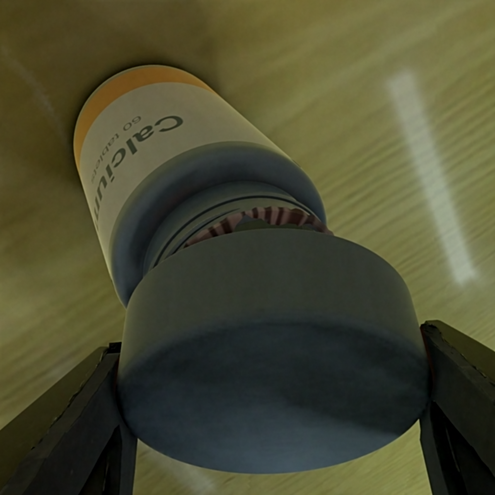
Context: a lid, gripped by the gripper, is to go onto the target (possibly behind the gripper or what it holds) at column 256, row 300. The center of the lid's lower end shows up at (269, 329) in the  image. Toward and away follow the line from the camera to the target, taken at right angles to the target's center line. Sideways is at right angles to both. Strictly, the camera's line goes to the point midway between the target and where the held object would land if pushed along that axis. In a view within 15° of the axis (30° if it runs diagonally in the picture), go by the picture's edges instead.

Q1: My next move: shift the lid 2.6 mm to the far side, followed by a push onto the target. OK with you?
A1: Not yet. Swing the lid's back end 23° right and 5° to the near side, pivoting on its leading end. Then make that move, and guide it straight on.

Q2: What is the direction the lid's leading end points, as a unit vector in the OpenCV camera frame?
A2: [-0.02, -0.71, 0.70]

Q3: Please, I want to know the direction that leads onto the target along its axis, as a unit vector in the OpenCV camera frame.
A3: [-0.35, -0.49, 0.80]

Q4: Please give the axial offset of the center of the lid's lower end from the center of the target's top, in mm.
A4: 11.2 mm

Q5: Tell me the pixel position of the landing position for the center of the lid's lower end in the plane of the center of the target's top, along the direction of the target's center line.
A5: (246, 294)
